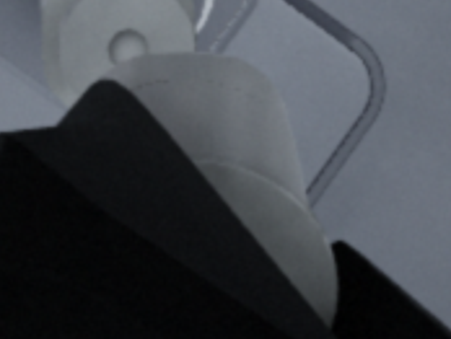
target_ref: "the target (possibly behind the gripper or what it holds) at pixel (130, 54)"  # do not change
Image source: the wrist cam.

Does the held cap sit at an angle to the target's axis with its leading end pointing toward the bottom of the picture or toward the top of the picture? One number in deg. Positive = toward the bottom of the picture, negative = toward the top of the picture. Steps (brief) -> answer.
Leading end at x=182, y=149
10 mm back along its center line: x=183, y=199
If it were straight, that would be at x=196, y=177
The difference has a component of 22.5 px toward the bottom of the picture
At about 9.99 px/mm, that's 22.5 / 9.99 = 2.3 mm
Its rear end leans asin(2.3 / 10) = 13° that way, so its leading end points toward the top of the picture
Answer: -13
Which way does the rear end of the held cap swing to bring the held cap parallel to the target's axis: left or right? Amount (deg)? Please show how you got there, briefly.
Leading end at x=182, y=149
10 mm back along its center line: x=183, y=199
If it were straight, that would be at x=196, y=177
The difference has a component of 12.3 px left
At about 10.0 px/mm, that's 12.3 / 10.0 = 1.2 mm
Its rear end leans asin(1.2 / 10) = 7° that way, so its leading end points right
Answer: Right, 7°
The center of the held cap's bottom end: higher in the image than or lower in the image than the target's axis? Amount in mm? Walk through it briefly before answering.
Leading end at x=182, y=149, target at x=130, y=54
Gap along the axis ≈ 41.3 mm
Pushed straight on, it lands at x=141, y=65
Its miss has a component of 11.5 px toward the bottom of the picture
Scale that way ≈ 7.21 px/mm
Offset = 11.5 / 7.21 = 1.6 mm
Answer: Lower, 1.6 mm
